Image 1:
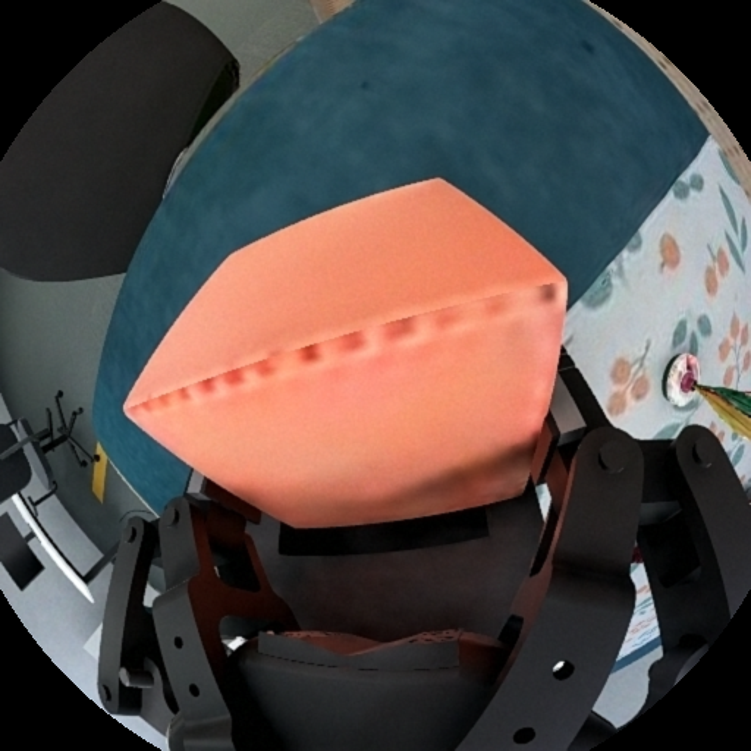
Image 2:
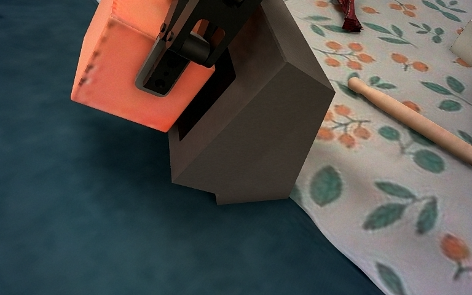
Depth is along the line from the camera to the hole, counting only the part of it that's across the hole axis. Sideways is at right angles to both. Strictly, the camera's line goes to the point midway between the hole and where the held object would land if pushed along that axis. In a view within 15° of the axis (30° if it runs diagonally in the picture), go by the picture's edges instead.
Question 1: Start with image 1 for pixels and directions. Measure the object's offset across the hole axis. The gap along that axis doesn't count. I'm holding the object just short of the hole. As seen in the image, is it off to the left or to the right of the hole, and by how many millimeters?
To the right, 13.0 mm
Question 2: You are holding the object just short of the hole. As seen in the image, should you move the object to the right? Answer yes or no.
No
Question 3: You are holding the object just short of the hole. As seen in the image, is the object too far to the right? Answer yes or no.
Yes
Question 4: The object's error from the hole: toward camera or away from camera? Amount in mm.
Away from camera, 1.8 mm.
